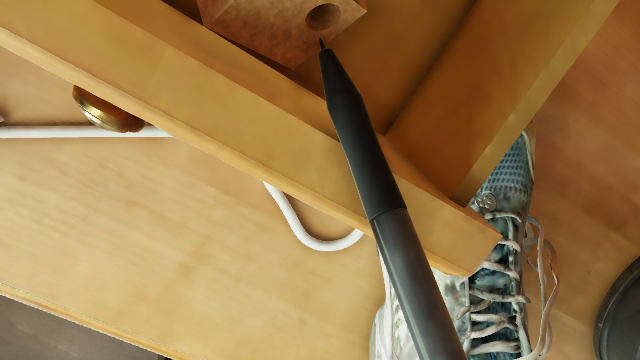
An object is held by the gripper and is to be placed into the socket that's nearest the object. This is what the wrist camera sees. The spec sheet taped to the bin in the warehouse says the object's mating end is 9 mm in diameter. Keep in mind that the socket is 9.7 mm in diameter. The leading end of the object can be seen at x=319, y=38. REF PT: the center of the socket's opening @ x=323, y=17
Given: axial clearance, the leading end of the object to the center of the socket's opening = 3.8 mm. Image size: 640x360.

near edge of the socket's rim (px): x=318, y=5
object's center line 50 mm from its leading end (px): x=389, y=212
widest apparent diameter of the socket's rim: 38 px
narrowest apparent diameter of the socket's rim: 24 px
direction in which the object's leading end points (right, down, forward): [-0.31, -0.87, 0.38]
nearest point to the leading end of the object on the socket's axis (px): x=327, y=28
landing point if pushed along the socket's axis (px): x=315, y=26
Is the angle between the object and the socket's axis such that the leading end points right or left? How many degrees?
0°
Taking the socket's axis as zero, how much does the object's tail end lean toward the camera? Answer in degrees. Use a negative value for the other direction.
0
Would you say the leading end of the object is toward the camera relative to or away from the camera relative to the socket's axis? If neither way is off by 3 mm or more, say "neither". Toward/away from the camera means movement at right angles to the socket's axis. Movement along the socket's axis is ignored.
neither
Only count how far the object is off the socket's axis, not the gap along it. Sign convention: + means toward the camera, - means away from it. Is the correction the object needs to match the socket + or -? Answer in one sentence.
The correction is +.
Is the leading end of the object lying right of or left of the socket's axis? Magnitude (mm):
left, 2.8 mm
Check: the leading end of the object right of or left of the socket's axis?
left
